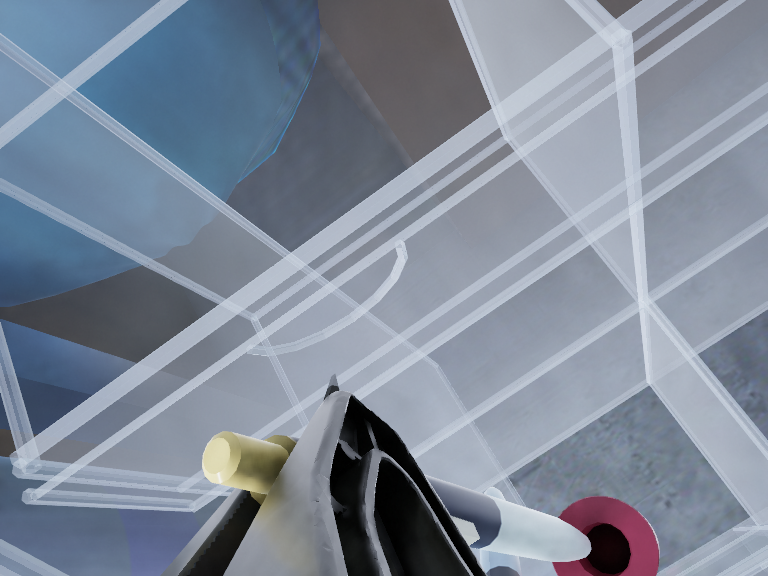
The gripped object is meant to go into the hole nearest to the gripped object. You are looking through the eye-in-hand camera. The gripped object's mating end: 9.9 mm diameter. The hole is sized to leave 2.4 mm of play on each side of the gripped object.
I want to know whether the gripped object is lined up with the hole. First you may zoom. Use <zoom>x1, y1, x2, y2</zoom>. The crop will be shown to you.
<zoom>510, 426, 660, 576</zoom>
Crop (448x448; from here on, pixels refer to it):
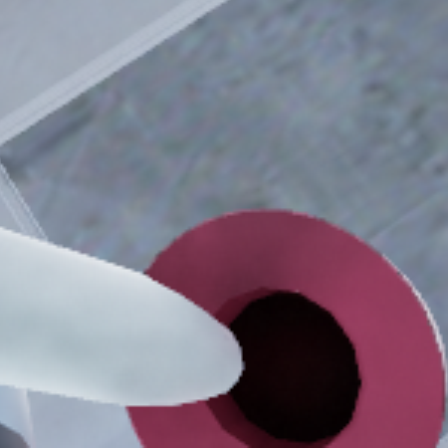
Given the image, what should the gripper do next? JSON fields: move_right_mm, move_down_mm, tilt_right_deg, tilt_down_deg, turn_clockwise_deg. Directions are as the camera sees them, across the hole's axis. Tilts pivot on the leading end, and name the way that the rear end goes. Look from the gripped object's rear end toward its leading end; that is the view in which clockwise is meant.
{"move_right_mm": 4.2, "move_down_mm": 0.6, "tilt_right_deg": 11, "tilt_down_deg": 5, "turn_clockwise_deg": 0}
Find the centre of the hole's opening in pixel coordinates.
(277,371)
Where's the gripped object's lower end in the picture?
(229,364)
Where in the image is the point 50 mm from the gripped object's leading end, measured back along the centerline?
(28,312)
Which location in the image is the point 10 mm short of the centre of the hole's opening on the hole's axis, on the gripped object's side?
(268,373)
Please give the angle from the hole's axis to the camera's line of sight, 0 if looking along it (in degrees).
4.3°
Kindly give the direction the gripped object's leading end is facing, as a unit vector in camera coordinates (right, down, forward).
[0.52, 0.36, 0.78]
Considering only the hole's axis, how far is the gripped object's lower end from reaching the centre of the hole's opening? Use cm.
Hard to tell from nearly end-on: roughly 0 to 1.7 cm. A look from the side would settle it.
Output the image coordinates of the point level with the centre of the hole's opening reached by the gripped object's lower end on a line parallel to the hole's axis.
(229,363)
